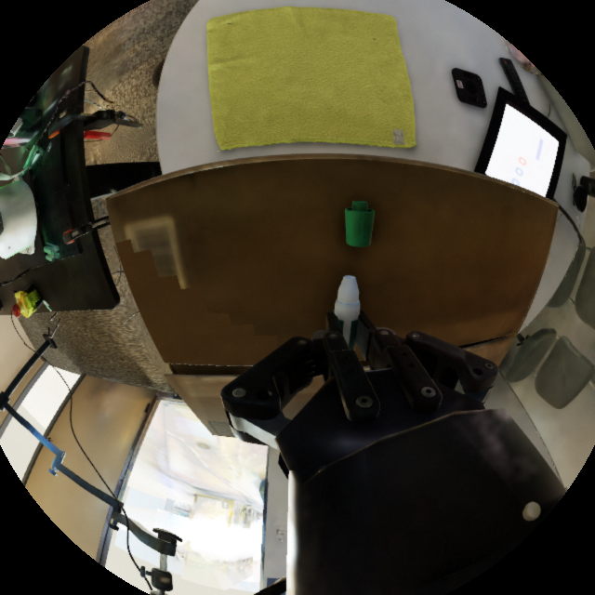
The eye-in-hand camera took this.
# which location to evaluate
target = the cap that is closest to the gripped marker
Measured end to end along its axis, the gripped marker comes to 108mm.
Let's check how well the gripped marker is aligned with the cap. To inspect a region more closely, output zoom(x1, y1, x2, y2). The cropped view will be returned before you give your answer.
zoom(300, 210, 420, 330)
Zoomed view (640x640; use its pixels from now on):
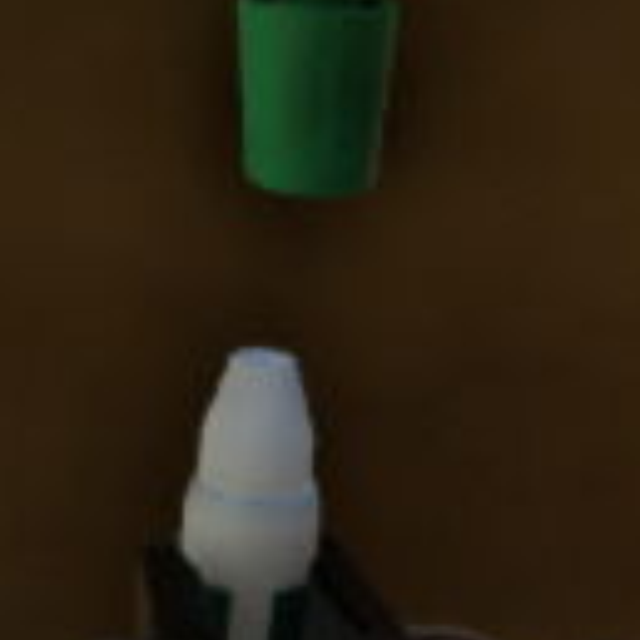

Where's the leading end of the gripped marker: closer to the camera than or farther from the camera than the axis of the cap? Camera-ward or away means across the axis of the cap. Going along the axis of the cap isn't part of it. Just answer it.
closer

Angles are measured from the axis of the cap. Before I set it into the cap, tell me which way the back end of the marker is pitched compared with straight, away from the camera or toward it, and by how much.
Toward the camera by 9.3°

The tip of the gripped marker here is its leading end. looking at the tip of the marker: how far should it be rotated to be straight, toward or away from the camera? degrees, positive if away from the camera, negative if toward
-9.3°
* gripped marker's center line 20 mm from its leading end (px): x=252, y=505
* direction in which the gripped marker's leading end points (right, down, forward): [0.00, -0.93, -0.36]
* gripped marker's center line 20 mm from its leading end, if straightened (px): x=252, y=494
